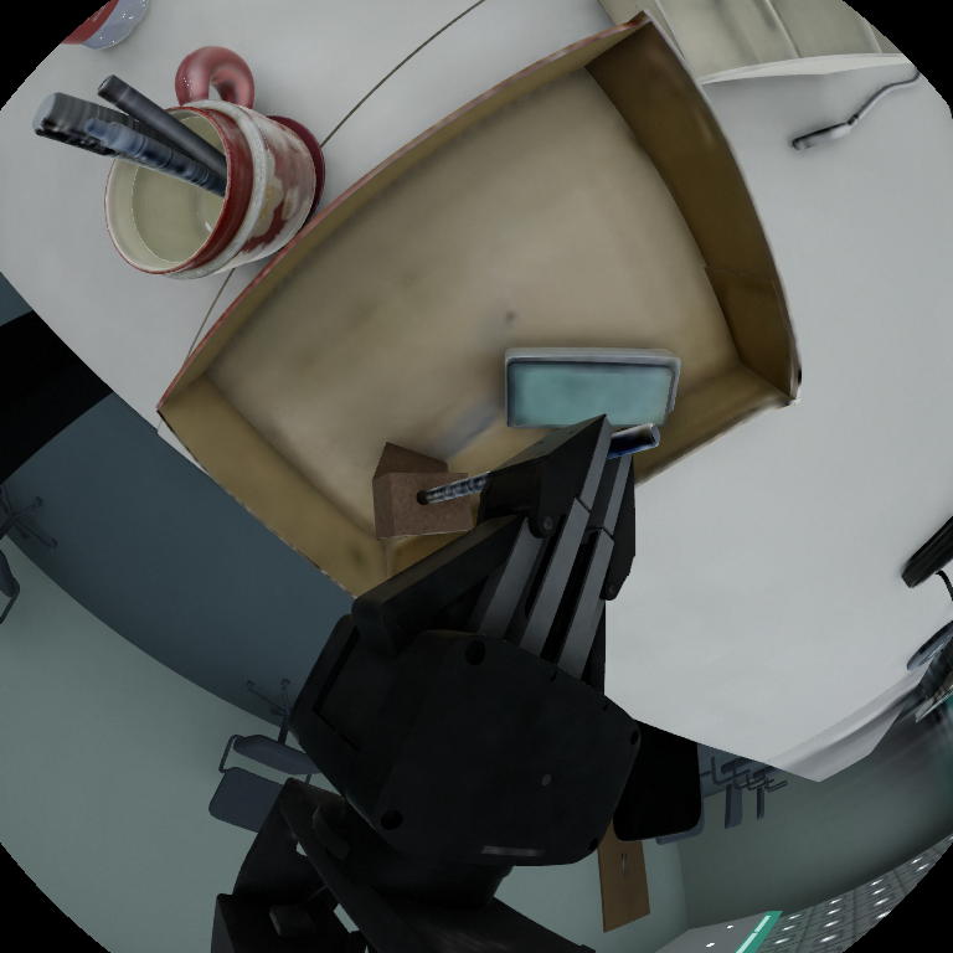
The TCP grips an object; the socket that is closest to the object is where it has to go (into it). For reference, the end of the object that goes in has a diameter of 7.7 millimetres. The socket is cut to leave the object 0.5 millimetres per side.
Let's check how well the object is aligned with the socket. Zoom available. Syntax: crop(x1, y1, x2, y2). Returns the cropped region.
crop(360, 430, 490, 560)
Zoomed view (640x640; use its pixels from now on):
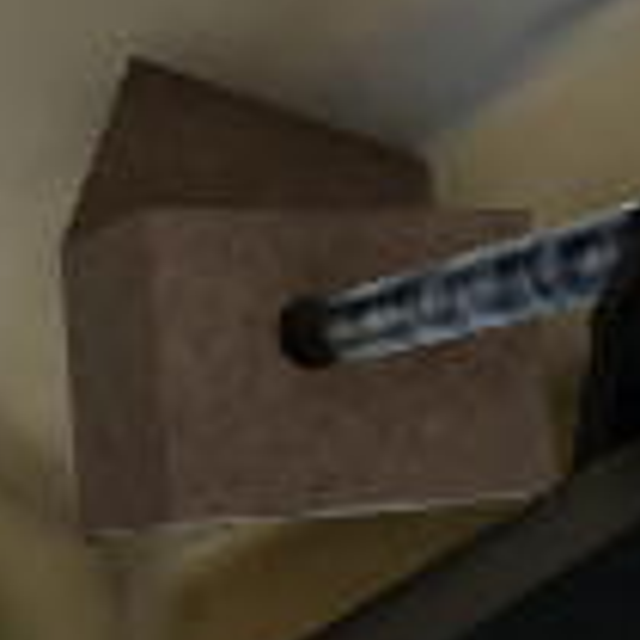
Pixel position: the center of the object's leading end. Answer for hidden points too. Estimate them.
[347, 326]
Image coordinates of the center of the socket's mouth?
[310, 333]
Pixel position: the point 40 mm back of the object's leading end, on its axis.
[565, 265]
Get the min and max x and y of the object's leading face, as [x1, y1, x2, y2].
[318, 292, 375, 360]
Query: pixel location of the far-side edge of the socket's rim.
[342, 324]
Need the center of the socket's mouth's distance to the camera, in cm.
23.7 cm
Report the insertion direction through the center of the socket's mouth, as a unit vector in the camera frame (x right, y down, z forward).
[-0.57, 0.18, 0.80]
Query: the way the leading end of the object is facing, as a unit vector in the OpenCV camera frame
[-0.62, 0.19, 0.76]
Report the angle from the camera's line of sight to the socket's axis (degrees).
29°
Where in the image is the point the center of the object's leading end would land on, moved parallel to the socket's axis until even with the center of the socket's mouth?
[323, 333]
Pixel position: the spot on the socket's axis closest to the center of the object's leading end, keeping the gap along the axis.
[334, 326]
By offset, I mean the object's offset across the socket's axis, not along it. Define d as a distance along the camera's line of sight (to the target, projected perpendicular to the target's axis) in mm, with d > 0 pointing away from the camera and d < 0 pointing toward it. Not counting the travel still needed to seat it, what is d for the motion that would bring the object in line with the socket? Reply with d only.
-1.7
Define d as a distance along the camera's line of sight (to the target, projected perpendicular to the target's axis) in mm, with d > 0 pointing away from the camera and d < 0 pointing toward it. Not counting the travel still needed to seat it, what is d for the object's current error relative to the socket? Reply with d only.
1.7
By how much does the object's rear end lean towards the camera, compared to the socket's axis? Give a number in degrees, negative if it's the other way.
-4
